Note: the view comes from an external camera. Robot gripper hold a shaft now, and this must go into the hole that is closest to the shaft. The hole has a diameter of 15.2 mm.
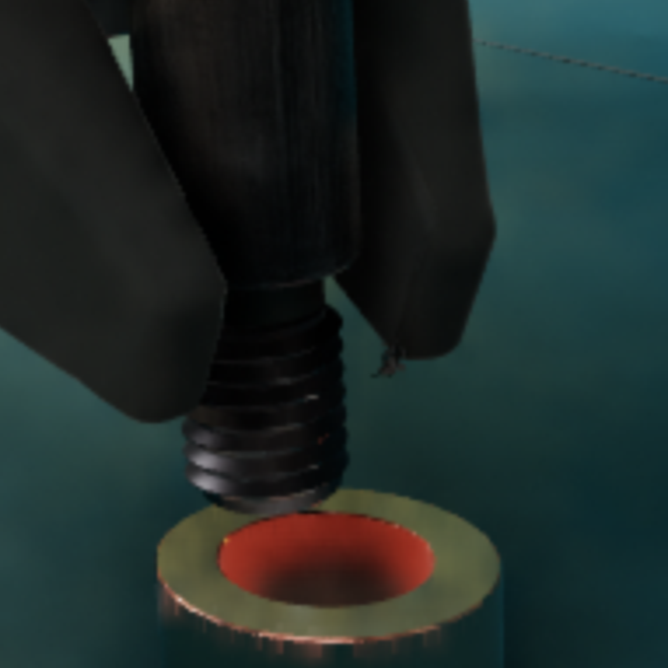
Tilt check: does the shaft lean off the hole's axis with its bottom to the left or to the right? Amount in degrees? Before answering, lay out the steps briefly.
Bottom at (263, 486)
30 mm back along its center line: (239, 92)
If it were straight, that would be at (243, 91)
The difference has a component of 4.6 px to the left
At about 14.72 px/mm, that's 4.6 / 14.72 = 0.3 mm
Its upper end leans asin(0.3 / 30) = 1° that way, so its bottom points to the right
Final answer: Right, 1 deg
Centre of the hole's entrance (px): (323, 556)
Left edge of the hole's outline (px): (218, 556)
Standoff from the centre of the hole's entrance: 6.0 mm
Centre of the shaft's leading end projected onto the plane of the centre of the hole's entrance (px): (267, 559)
